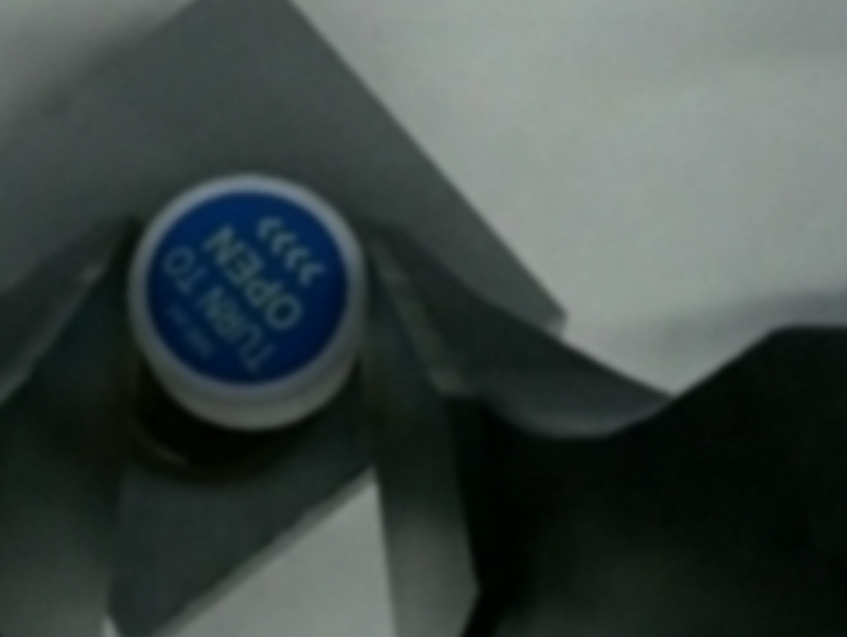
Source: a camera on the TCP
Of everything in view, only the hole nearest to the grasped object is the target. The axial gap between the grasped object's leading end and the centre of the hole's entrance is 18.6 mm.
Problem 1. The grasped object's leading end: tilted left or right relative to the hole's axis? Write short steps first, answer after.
Leading end at (251, 317)
10 mm back along its center line: (248, 297)
If it were straight, that would be at (234, 304)
The difference has a component of 14.1 px right
At about 7.63 px/mm, that's 14.1 / 7.63 = 1.8 mm
Its tail end leans asin(1.8 / 10) = 10° that way, so its leading end points left
Final answer: left

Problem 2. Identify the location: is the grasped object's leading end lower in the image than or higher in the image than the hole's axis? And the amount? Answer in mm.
2.0 mm higher
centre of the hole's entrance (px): (206, 354)
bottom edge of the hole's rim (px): (206, 464)
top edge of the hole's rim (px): (206, 249)
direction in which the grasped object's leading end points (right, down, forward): [0.07, 0.33, 0.94]
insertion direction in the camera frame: [0.26, 0.25, 0.93]
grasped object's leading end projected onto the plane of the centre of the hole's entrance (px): (279, 338)
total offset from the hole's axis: 11.7 mm
